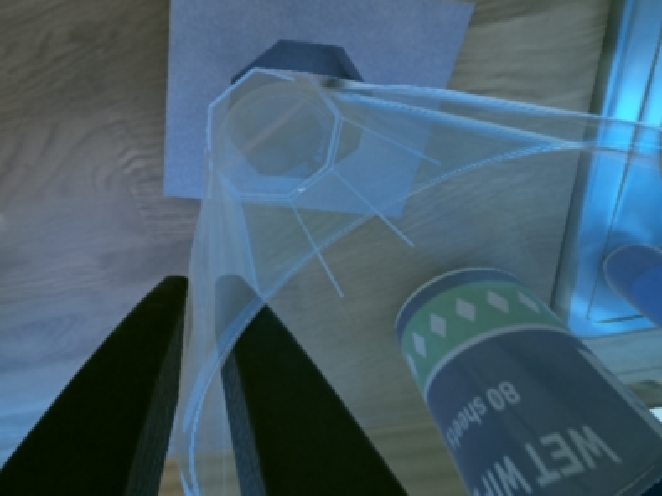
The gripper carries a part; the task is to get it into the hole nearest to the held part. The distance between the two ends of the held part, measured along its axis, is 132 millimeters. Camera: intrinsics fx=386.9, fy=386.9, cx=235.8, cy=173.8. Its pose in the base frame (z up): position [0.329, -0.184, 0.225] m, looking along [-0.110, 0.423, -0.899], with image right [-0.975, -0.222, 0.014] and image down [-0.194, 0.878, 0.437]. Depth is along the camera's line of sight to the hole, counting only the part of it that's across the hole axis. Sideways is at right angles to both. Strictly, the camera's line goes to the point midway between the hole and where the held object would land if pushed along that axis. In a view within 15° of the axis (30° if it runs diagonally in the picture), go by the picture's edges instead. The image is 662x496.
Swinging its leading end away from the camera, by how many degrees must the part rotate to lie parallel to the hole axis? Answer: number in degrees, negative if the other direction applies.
-1
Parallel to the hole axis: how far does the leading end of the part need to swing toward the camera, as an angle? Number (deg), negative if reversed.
+1
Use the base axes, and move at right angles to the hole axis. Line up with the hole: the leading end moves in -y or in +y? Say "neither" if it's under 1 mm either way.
-y
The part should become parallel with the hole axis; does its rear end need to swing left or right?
left
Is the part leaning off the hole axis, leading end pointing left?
yes
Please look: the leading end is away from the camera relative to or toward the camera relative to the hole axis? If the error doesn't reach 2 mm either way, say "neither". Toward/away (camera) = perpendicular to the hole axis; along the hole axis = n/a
neither
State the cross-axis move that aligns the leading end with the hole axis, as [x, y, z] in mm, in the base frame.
[-11.2, -8.9, 0.0]
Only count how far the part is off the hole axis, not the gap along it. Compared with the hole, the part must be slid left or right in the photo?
Right
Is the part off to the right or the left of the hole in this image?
The left
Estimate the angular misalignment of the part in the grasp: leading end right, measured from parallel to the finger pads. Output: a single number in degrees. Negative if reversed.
-4
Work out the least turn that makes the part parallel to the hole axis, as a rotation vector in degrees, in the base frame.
[-5, 6, 0]
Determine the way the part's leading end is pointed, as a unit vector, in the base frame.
[0.10, 0.10, -0.99]
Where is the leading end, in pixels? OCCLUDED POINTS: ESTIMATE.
[271, 136]
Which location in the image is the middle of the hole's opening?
[297, 115]
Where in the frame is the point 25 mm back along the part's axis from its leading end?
[285, 154]
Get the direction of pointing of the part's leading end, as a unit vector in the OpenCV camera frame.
[-0.13, -0.37, 0.92]
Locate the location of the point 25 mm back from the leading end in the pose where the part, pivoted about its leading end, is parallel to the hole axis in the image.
[277, 159]
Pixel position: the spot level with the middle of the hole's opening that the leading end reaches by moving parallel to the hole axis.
[269, 127]
